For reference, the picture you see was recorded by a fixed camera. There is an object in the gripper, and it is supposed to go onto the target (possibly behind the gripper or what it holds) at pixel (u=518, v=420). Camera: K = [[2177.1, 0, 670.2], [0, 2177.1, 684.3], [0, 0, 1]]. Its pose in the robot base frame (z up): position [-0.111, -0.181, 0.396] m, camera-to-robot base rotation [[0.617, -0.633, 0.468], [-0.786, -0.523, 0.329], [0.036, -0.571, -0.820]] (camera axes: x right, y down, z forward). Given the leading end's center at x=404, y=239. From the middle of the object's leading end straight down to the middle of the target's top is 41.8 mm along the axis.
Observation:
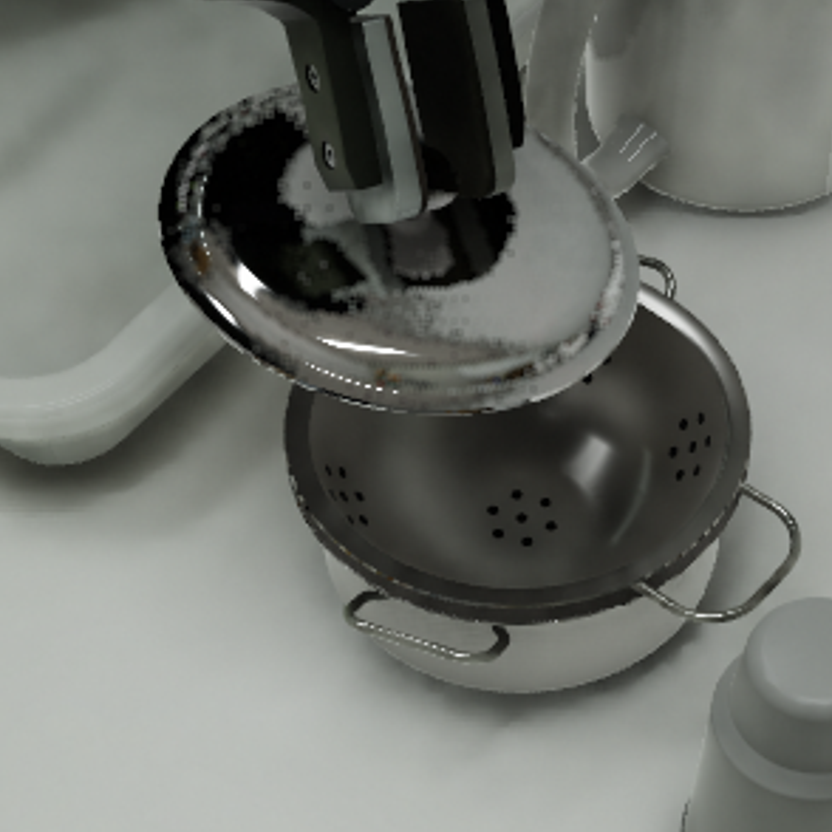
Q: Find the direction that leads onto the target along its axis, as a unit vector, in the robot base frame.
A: [0.00, 0.00, -1.00]
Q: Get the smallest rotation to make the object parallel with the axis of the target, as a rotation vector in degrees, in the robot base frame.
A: [-7, -9, 0]
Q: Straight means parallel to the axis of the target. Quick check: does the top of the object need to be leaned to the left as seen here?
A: Yes.
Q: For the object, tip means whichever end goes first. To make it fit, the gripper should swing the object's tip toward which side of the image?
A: Right
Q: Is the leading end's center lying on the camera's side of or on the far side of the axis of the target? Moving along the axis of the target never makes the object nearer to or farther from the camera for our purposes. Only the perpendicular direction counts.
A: far side
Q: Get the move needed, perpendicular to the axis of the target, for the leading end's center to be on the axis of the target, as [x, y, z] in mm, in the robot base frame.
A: [5.8, -24.1, 0.0]
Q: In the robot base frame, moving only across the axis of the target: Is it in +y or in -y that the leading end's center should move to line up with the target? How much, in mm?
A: 24 mm -y
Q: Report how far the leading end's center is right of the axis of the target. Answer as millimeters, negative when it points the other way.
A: -21
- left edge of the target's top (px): x=281, y=431
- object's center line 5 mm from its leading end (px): x=408, y=221
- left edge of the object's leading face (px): x=157, y=211
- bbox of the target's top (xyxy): [283, 253, 750, 606]
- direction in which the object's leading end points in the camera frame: [-0.24, 0.60, 0.77]
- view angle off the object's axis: 49°
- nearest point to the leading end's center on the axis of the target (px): x=514, y=279
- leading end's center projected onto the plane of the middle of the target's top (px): x=416, y=381
